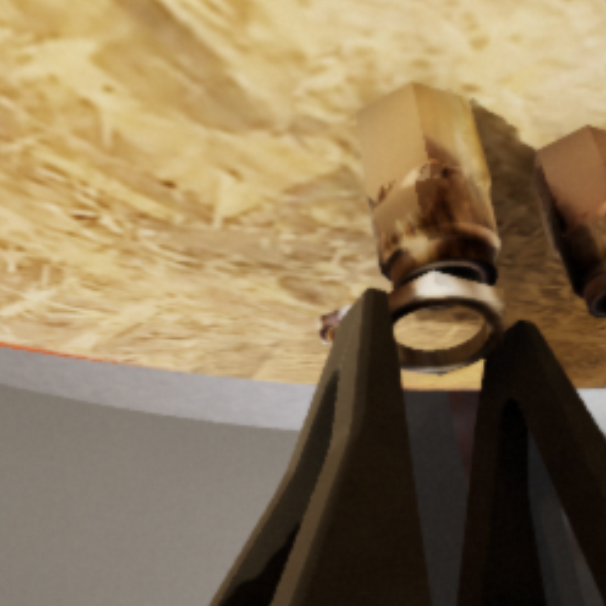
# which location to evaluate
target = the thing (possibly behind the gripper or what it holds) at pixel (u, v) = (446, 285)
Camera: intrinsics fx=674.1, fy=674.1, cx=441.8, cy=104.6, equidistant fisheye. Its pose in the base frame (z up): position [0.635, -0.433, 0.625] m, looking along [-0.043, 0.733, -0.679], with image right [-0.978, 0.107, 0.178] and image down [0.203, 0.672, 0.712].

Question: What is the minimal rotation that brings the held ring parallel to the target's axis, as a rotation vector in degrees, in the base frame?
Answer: [-13, -2, 0]
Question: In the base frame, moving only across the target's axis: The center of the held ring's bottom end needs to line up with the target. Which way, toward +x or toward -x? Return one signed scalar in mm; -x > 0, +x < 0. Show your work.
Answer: Move to the right ≈ 3.2 mm, along [-1.00, 0.02, 0.00]
Move away from the viewer ≈ 0.5 mm, along [0.02, 1.00, 0.00]
x: 3.2 × -1.0 + 0.5 × 0.02 = -3.2 mm
So: 3.2
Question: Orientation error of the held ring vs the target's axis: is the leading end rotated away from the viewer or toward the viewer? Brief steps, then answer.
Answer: If it were straight, the held ring would be seen about 65° from end-on
It's seen about 52° from end-on
Its back end leans 65 - 52 = 13° toward the viewer, so its leading end points away from the viewer
So: away
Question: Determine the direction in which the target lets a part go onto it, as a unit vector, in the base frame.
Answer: [0.00, 0.00, -1.00]
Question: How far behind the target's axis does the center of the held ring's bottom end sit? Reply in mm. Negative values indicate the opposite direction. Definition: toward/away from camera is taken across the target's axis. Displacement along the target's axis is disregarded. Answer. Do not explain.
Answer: -0.5
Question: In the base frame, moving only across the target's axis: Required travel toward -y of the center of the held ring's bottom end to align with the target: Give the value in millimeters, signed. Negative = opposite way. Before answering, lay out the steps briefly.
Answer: Move to the right ≈ 3.2 mm, along [-1.00, 0.02, 0.00]
Move away from the viewer ≈ 0.5 mm, along [0.02, 1.00, 0.00]
y: 3.2 × 0.02 + 0.5 × 1.0 = 0.6 mm
So: -0.6
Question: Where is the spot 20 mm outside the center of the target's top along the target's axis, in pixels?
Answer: [465, 377]
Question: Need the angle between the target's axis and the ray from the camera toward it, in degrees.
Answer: 62
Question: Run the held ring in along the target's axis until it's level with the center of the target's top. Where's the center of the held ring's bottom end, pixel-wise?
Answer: [429, 287]
